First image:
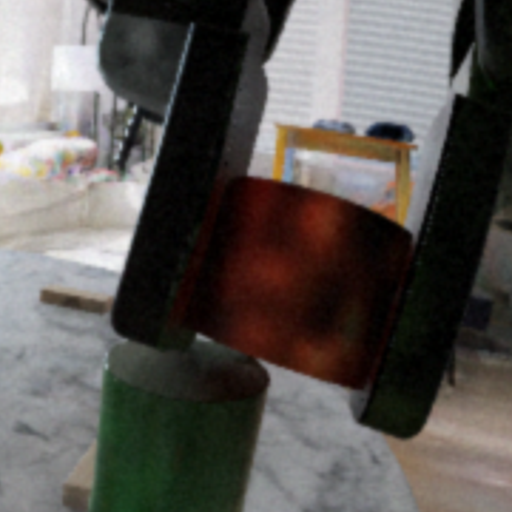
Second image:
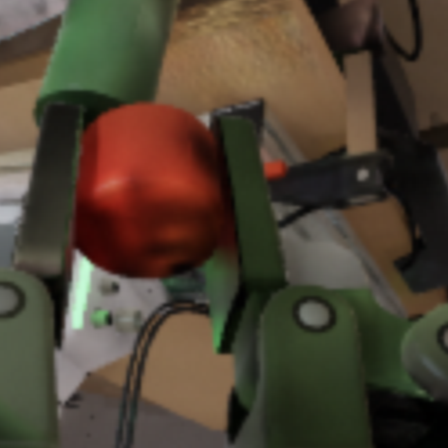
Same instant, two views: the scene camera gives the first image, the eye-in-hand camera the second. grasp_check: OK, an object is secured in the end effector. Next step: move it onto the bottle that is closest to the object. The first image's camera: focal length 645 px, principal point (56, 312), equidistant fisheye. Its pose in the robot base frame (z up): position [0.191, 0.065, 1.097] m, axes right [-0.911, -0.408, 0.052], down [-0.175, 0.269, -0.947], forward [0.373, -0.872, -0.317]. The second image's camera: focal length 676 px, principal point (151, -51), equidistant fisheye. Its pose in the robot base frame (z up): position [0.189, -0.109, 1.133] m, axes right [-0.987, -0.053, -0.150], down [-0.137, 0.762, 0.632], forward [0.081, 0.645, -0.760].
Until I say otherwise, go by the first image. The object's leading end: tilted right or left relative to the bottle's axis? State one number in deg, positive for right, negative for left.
-10.2

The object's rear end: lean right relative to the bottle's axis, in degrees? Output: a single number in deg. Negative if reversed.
10.2

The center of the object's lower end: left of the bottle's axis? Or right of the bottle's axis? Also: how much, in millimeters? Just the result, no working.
Right, 11 mm

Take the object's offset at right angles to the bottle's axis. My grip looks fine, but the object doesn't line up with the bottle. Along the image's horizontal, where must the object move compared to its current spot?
To the left of it.

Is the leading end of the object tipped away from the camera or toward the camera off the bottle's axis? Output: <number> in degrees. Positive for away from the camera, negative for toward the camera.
-14.5

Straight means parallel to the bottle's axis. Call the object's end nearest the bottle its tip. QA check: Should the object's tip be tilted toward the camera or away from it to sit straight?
The tip should be tilted 14.5° away from the camera.
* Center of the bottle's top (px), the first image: (187, 365)
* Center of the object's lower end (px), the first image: (277, 355)
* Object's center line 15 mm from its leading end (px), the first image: (315, 235)
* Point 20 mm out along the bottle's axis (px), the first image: (206, 207)
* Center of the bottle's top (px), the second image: (90, 126)
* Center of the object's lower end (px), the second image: (147, 157)
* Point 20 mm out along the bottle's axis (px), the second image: (65, 224)
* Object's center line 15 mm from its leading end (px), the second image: (148, 220)
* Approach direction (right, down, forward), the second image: [0.15, -0.63, 0.76]
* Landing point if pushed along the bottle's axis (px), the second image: (151, 139)
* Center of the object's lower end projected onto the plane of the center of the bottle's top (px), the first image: (271, 385)

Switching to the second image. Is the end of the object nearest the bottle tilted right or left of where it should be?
left
